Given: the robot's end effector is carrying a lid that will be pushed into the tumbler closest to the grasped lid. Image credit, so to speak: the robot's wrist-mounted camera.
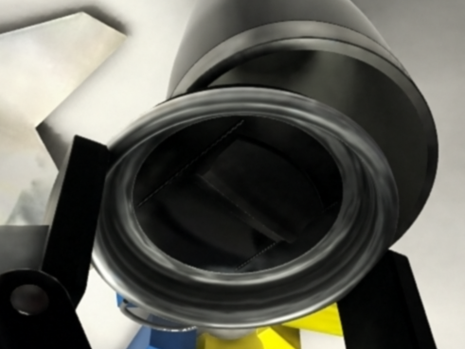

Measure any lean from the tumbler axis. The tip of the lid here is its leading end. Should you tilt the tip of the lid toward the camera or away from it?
away

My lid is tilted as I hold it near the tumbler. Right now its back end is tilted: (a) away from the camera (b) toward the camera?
a

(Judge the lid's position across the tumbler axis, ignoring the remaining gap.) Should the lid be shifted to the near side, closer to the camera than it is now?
No
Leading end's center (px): (238, 199)
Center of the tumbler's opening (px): (297, 177)
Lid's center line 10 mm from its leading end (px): (240, 228)
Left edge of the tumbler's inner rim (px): (168, 195)
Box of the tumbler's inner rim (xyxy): [167, 50, 427, 276]
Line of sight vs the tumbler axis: 32°
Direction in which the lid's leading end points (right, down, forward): [-0.07, -0.69, 0.72]
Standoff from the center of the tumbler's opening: 10 mm
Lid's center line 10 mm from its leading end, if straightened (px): (240, 223)
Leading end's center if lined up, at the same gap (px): (302, 197)
